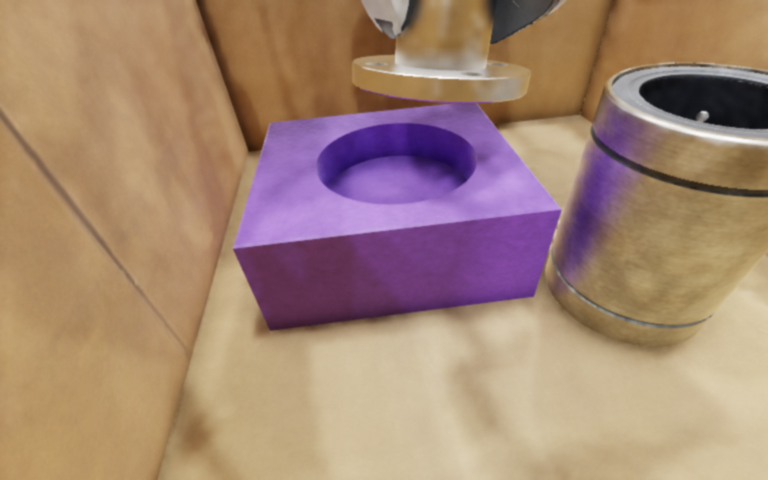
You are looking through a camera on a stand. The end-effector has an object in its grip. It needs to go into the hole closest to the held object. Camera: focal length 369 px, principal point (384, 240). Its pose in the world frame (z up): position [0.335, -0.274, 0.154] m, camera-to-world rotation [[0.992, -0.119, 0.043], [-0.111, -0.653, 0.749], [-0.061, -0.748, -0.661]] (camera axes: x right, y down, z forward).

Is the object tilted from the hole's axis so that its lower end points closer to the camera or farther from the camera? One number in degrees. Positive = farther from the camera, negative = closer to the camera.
-10

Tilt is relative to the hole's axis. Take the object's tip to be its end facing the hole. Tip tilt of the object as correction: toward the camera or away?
As correction, the tip should be tilted 10° away from the camera.

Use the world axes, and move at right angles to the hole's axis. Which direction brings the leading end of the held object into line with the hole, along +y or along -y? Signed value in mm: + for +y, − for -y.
3

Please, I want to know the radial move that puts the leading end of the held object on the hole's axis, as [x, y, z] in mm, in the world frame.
[-14.5, 2.7, 0.0]

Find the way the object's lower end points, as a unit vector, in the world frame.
[-0.12, -0.15, -0.98]

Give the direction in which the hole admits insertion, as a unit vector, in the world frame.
[0.00, 0.00, -1.00]

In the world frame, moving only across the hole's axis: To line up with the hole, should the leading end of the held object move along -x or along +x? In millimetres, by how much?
-x, 14 mm
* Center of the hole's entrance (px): (395, 157)
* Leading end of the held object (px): (437, 84)
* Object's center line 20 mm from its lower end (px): (445, 12)
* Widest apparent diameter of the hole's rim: 162 px
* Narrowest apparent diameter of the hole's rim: 81 px
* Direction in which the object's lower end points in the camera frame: [-0.04, 0.85, 0.53]

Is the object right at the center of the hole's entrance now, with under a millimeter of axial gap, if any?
No
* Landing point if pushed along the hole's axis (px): (435, 156)
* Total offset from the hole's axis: 15 mm
